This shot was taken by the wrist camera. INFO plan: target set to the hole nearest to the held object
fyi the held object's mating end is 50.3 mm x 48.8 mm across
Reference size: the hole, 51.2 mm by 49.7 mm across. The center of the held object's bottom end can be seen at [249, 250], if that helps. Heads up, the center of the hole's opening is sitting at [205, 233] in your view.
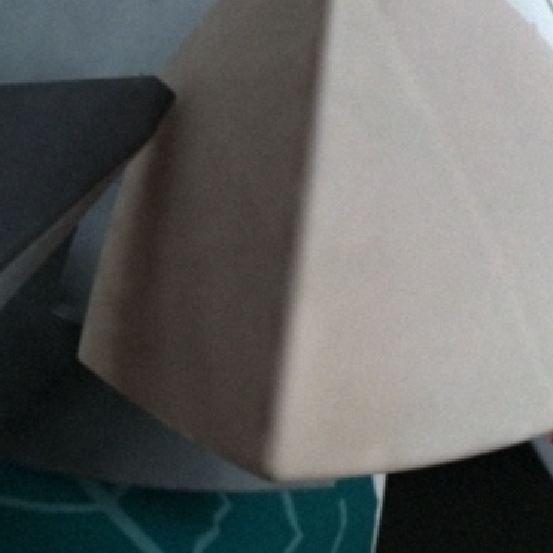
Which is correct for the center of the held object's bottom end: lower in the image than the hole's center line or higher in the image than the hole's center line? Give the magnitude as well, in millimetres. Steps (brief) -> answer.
Leading end at [249, 250], hole at [205, 233]
Gap along the axis ≈ 16.7 mm
Pushed straight in, it lands at [209, 248]
Its miss has a component of 15.0 px down in the image
Scale that way ≈ 4.86 px/mm
Offset = 15.0 / 4.86 = 3.1 mm
Answer: Lower, 3.1 mm
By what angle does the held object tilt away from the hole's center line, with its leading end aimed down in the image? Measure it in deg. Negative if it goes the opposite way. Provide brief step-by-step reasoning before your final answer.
Leading end at [249, 250]
50 mm back along its center line: [521, 169]
If it were straight, that would be at [530, 239]
The difference has a component of 70.8 px up in the image
At about 10.86 px/mm, that's 70.8 / 10.86 = 6.5 mm
Its back end leans asin(6.5 / 50) = 7° that way, so its leading end points down in the image
Answer: 7
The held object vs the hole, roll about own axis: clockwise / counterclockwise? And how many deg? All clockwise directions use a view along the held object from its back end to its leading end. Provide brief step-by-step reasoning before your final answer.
Across its leading end, its midline runs from [226, 393] to [271, 125]
Matched to the hole, that would run from [223, 392] to [274, 126]
So it's rolled about 1° counterclockwise
Answer: Counterclockwise, 1°
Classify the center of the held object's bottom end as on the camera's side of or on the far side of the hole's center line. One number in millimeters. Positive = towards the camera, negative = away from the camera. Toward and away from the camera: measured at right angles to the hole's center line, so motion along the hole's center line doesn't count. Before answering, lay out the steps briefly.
Leading end at [249, 250], hole at [205, 233]
Gap along the axis ≈ 16.7 mm
Pushed straight in, it lands at [209, 248]
Its miss has a component of 3.6 px away from the camera
Scale that way ≈ 4.48 px/mm
Offset = 3.6 / 4.48 = 0.8 mm
Answer: -0.8
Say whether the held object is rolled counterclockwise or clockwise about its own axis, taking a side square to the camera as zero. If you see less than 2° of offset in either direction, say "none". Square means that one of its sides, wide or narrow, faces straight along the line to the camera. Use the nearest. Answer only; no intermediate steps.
Clockwise
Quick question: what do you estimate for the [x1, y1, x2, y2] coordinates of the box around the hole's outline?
[49, 71, 324, 371]
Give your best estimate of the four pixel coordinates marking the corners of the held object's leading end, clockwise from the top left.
[157, 72], [363, 166], [343, 401], [74, 363]
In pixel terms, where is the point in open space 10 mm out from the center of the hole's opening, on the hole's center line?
[227, 233]
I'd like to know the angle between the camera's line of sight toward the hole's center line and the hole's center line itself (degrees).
24°
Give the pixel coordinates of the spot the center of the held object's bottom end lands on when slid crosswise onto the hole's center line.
[245, 232]
